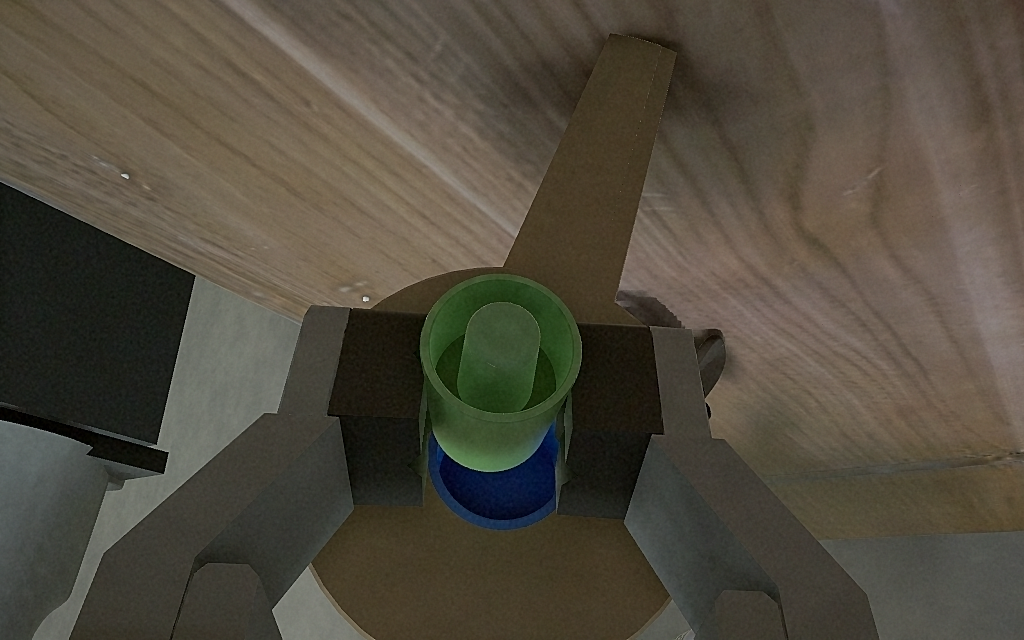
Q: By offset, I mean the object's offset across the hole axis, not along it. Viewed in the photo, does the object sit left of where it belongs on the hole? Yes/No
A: Yes
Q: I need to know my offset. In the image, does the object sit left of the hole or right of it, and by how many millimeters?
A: Left of it, 2.8 mm
